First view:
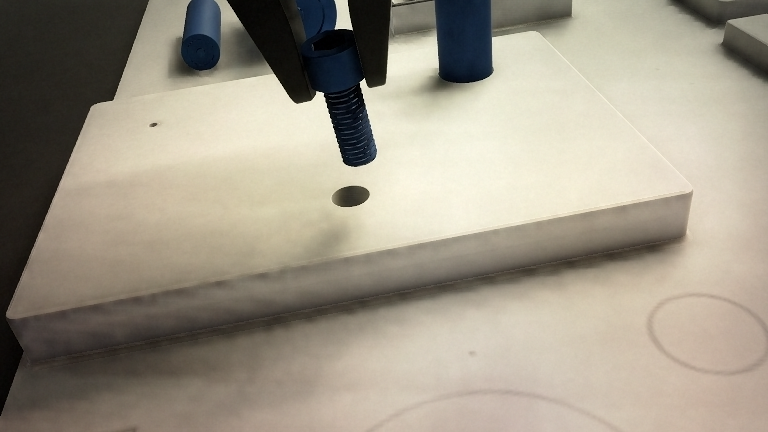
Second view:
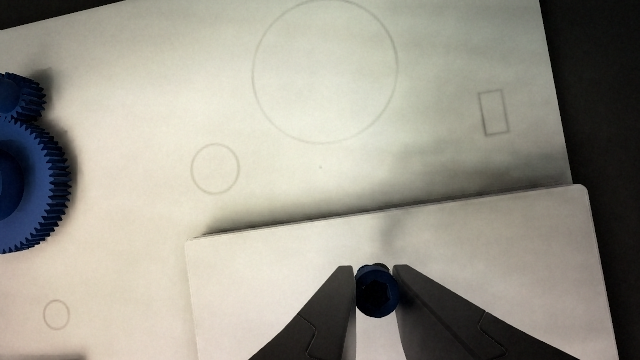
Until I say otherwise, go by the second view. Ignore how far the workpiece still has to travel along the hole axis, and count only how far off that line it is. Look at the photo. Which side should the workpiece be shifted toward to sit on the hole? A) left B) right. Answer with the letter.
B

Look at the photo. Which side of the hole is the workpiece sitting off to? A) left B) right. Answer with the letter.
A

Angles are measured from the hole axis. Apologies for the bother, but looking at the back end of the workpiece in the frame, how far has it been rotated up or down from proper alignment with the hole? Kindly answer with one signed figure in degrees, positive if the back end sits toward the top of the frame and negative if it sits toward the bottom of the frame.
+4°

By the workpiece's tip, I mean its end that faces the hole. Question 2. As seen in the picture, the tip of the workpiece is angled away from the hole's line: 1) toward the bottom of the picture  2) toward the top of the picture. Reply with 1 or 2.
1

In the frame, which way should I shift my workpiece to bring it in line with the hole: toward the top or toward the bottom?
bottom

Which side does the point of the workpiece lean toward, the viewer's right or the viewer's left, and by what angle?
The viewer's left, 6°
